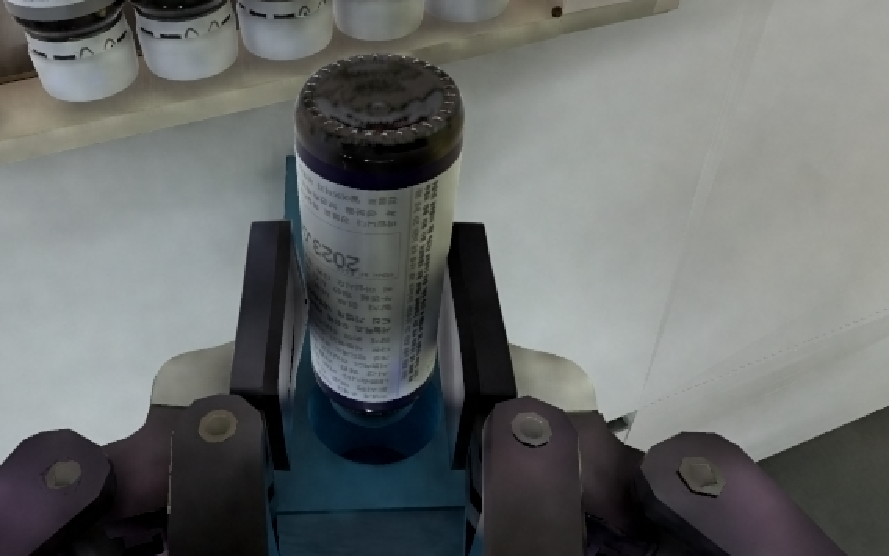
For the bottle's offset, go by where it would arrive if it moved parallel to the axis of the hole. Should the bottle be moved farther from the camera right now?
No
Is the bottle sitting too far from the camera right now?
Yes
